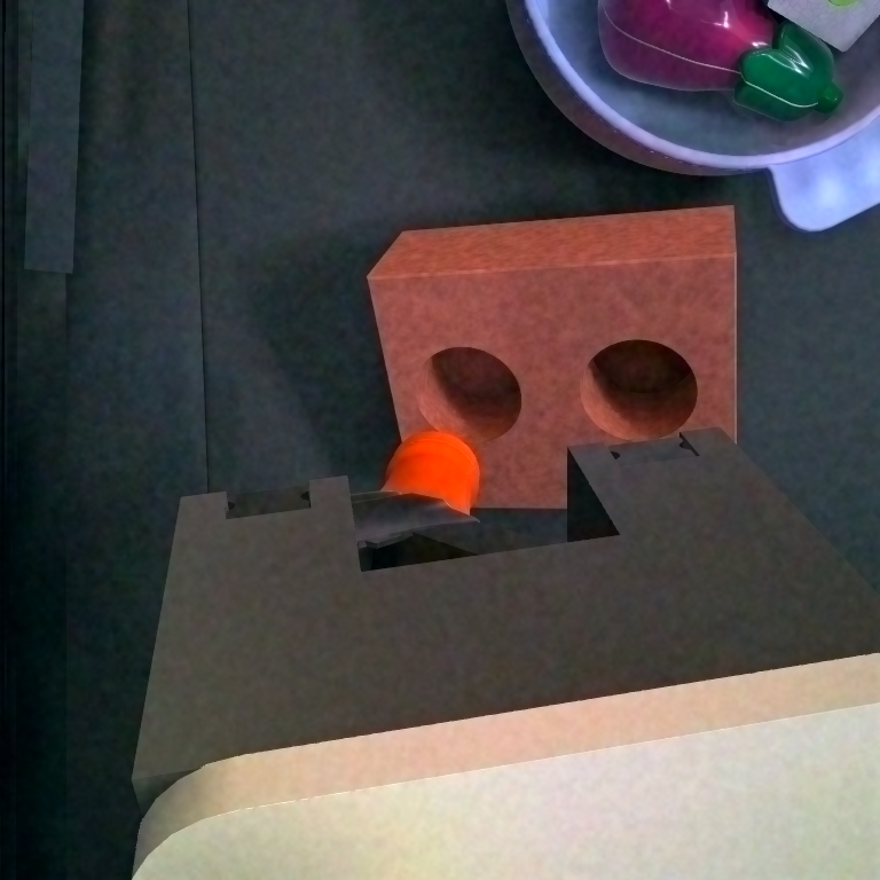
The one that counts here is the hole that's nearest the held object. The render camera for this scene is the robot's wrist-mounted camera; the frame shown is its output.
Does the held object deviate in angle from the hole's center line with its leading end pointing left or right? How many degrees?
3.3° left
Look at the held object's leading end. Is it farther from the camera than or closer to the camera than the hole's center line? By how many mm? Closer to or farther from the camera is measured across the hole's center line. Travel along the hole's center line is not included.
1.8 mm closer
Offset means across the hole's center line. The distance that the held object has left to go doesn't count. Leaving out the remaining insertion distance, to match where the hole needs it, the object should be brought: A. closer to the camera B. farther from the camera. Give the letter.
B
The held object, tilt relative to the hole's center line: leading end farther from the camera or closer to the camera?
Farther
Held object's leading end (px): (436, 469)
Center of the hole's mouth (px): (467, 396)
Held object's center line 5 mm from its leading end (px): (432, 480)
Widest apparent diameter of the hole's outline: 109 px
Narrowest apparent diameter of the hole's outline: 92 px
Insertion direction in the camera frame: [0.24, -0.52, 0.82]
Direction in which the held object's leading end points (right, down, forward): [0.15, -0.46, 0.88]
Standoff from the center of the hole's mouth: 36.7 mm
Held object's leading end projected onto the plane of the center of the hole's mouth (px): (470, 391)
